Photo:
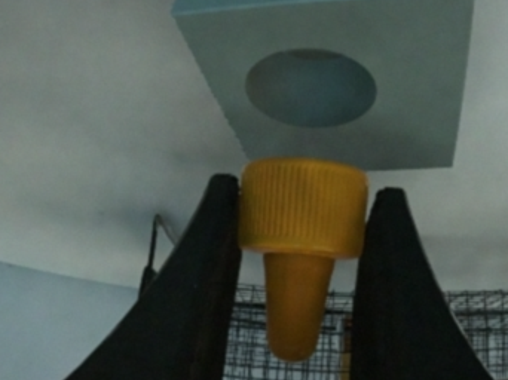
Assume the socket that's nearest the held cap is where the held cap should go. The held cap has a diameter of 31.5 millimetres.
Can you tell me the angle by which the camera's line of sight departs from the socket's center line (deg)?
54 degrees
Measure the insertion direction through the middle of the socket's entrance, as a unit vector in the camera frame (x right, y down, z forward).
[0.06, -0.81, 0.58]
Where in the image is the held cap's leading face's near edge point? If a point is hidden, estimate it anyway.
(306, 157)
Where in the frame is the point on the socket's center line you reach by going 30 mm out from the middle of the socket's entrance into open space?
(303, 188)
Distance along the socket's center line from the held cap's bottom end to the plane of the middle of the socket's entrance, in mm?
27.7 mm
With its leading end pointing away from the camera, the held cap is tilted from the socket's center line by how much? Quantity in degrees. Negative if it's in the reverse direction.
-13
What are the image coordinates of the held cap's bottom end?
(305, 174)
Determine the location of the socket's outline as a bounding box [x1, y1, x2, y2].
[244, 48, 376, 127]
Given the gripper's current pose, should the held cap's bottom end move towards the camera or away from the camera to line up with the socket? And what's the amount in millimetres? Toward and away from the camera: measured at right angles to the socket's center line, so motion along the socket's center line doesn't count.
away, 3.5 mm
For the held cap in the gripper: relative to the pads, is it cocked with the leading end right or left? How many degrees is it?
0 degrees
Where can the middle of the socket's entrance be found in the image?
(310, 92)
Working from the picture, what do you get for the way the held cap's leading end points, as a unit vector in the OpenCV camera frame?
[0.07, -0.92, 0.37]
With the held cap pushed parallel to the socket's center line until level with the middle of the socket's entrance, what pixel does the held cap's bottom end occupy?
(311, 85)
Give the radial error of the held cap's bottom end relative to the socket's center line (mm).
3.5 mm
